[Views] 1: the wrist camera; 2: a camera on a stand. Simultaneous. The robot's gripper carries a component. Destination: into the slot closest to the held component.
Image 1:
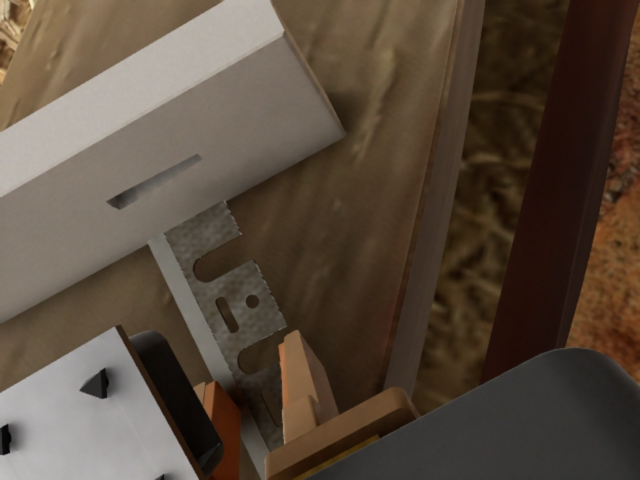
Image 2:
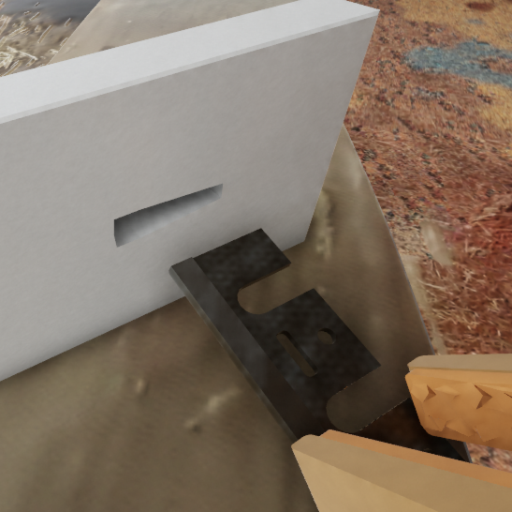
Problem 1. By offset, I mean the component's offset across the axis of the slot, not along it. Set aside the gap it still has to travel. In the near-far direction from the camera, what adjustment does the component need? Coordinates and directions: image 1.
Move it nearer the camera.
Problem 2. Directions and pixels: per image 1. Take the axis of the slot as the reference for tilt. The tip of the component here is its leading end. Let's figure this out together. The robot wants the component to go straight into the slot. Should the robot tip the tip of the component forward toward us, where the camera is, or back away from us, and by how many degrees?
Back away from us, 13 degrees.
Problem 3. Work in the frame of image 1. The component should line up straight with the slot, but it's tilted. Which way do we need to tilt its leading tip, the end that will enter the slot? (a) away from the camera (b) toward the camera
a
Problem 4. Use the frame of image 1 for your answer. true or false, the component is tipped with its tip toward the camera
true
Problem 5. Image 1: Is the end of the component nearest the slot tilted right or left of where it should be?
left
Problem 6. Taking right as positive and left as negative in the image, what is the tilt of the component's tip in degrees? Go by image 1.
-5°
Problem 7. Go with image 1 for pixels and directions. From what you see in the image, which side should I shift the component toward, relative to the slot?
The left
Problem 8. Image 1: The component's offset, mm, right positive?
3.8 mm
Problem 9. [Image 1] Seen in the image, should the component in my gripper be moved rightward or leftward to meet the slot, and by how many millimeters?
Leftward, 3.8 mm
